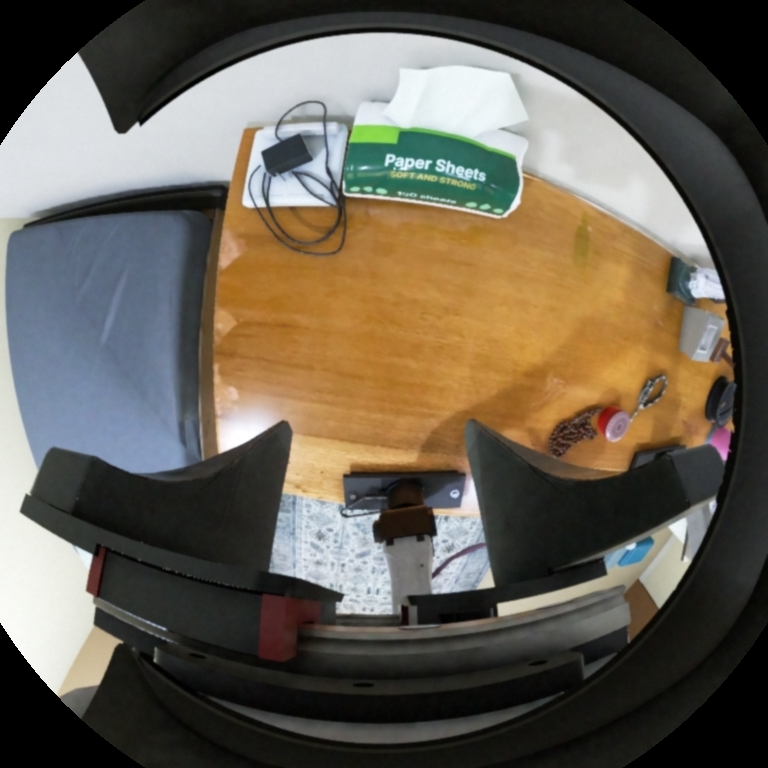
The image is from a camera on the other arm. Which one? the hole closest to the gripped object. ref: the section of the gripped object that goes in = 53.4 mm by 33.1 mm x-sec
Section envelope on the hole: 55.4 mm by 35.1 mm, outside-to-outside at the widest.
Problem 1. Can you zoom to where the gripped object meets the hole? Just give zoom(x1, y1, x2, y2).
zoom(650, 280, 750, 380)
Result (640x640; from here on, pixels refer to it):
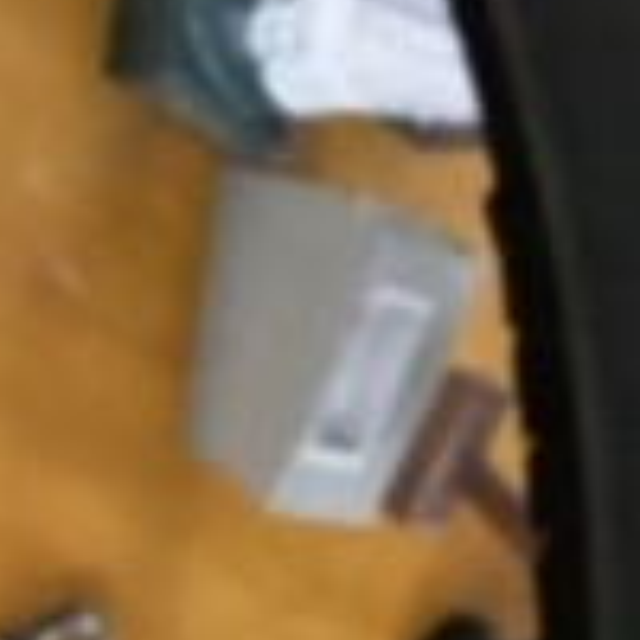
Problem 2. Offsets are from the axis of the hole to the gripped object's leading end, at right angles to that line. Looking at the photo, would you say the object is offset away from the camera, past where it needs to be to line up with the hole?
Yes
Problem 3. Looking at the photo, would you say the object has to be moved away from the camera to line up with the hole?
No
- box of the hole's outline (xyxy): [310, 299, 426, 457]
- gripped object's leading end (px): [432, 437]
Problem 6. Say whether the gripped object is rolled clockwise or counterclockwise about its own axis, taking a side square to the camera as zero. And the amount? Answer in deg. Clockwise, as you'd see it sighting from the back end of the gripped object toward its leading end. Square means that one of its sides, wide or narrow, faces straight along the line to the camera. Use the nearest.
16.0° counterclockwise
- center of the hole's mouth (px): [369, 380]
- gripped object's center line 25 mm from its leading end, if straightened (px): [480, 482]
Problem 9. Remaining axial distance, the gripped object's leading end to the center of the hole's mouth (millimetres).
Unclear from this far: about 14 to 91 mm. A closer look would help.
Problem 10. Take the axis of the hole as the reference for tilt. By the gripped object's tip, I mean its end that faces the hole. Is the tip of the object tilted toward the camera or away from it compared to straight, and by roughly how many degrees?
Toward the camera, 4.4°
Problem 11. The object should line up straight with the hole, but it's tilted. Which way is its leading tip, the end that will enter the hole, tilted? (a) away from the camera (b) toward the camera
b
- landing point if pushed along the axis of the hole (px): [384, 392]
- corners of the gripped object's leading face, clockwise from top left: [448, 364], [488, 370], [417, 505], [375, 503]
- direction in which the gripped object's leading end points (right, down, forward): [-0.03, -0.66, 0.75]
